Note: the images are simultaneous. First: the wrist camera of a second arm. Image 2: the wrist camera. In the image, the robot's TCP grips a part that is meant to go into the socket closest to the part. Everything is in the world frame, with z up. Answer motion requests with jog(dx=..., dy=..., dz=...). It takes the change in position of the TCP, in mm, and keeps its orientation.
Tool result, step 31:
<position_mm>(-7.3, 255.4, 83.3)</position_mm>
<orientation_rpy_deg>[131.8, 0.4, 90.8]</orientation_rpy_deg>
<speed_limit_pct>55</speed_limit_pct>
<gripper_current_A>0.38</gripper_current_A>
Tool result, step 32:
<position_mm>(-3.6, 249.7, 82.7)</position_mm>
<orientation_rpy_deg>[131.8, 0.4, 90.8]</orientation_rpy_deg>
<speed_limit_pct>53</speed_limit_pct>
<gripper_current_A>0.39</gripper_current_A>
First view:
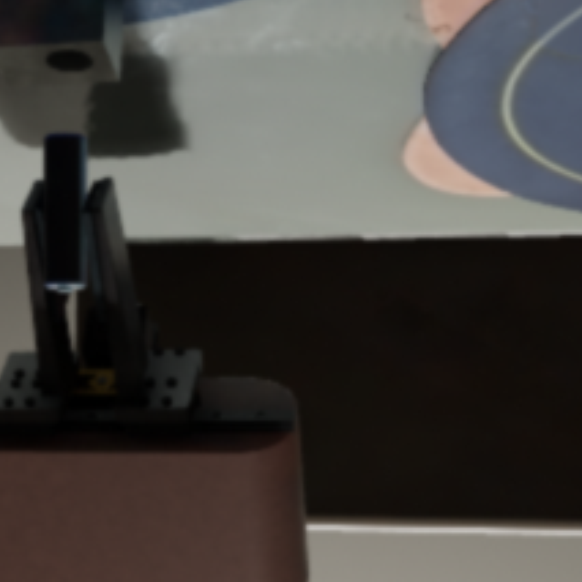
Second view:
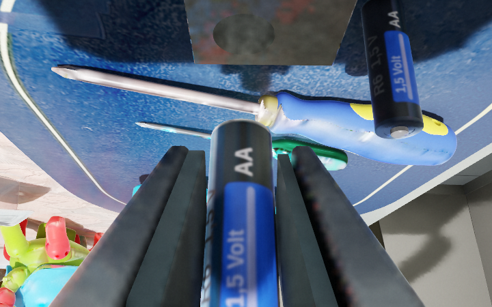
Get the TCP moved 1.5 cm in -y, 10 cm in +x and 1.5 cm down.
jog(dx=100.0, dy=-15.0, dz=-15.0)

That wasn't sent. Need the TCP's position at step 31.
(-7.3, 255.4, 83.3)

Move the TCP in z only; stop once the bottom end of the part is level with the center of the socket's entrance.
jog(dx=0.0, dy=0.0, dz=-27.2)
